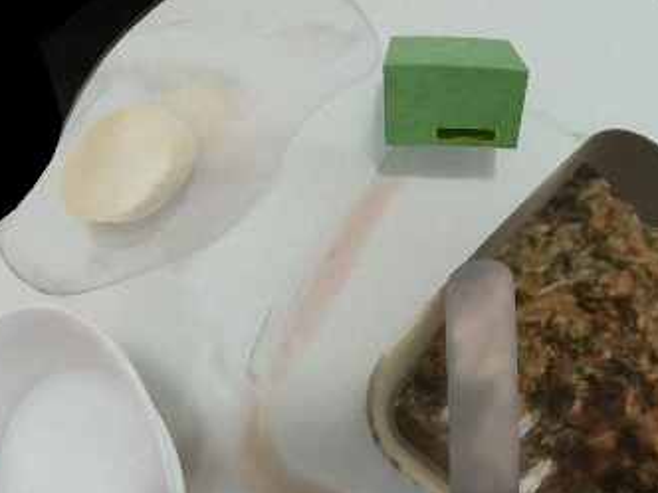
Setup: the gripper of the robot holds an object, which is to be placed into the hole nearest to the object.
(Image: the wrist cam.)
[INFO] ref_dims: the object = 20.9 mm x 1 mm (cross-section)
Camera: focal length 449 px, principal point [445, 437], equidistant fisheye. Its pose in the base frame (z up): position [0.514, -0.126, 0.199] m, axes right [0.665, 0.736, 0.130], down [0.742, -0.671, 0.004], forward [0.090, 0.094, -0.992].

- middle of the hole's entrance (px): [466, 134]
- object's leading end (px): [478, 259]
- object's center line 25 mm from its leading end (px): [480, 324]
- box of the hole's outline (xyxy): [436, 127, 496, 141]
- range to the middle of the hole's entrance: 21.3 cm
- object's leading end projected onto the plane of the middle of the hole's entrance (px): [461, 140]
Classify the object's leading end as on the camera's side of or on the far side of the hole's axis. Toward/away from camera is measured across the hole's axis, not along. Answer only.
far side
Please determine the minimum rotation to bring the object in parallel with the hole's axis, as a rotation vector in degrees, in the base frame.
[-5, -4, 2]
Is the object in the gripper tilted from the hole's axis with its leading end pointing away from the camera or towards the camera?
towards
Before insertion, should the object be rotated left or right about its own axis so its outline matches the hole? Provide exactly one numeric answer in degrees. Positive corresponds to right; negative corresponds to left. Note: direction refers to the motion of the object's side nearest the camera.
19
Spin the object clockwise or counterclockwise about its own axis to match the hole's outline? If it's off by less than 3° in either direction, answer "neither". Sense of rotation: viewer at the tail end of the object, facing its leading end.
clockwise
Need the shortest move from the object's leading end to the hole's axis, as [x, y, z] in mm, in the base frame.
[0.1, 2.3, 3.2]
